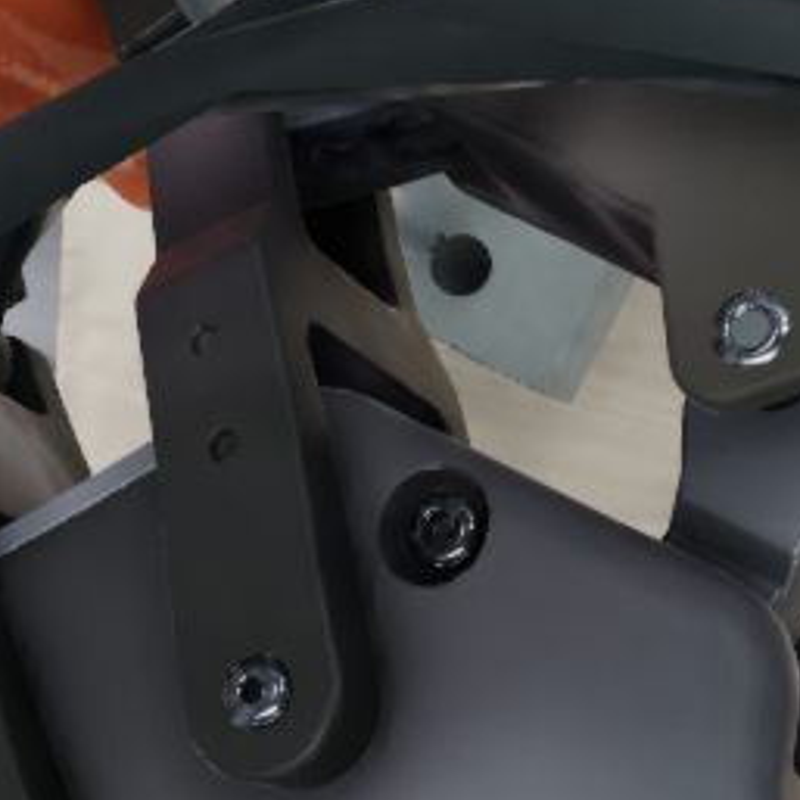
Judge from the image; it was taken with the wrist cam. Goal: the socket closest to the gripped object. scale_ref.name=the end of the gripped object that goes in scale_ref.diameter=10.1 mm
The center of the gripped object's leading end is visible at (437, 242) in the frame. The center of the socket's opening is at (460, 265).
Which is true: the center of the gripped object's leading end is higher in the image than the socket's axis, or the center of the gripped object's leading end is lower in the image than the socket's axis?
higher

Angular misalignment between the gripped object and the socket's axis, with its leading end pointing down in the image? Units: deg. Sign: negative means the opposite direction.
1

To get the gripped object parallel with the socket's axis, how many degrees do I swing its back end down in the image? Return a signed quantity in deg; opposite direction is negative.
1

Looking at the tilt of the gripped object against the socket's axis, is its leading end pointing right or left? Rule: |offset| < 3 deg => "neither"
right
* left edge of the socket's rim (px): (429, 266)
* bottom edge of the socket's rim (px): (461, 296)
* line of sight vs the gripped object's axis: 21 deg
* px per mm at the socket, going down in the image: 5.2
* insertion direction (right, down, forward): [0.27, 0.30, 0.92]

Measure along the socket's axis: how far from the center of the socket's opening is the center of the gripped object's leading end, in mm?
Can't tell exactly when looking along the axis: probably 0 to 16 mm. A look from the side would settle it.
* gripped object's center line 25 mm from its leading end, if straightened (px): (404, 220)
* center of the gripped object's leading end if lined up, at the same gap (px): (459, 264)
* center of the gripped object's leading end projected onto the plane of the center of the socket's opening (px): (438, 243)
